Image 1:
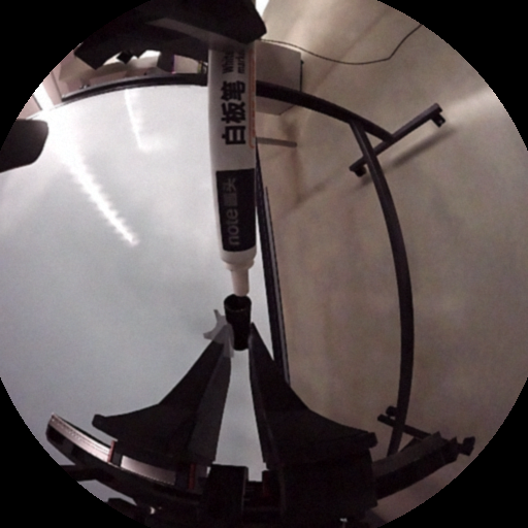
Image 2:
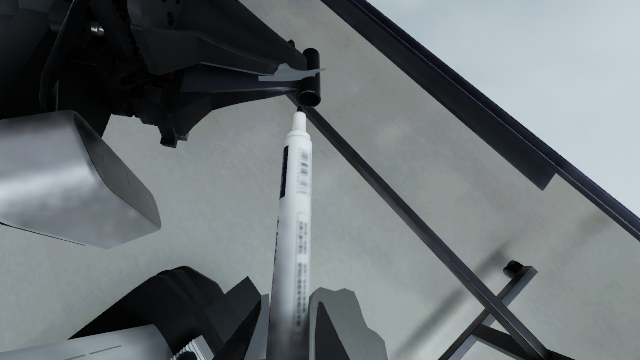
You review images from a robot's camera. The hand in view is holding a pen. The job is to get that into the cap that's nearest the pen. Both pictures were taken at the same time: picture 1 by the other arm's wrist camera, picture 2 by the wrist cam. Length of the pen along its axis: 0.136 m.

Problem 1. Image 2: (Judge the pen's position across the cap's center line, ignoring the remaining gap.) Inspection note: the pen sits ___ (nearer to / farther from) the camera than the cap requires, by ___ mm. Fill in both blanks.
Farther from, 2 mm
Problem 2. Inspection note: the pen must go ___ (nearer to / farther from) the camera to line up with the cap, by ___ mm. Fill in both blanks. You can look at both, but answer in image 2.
Nearer to, 2 mm
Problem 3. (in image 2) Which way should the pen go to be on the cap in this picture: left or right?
right
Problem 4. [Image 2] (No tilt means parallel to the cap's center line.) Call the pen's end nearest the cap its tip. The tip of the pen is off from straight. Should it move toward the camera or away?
toward
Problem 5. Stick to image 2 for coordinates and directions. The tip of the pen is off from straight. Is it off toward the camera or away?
away
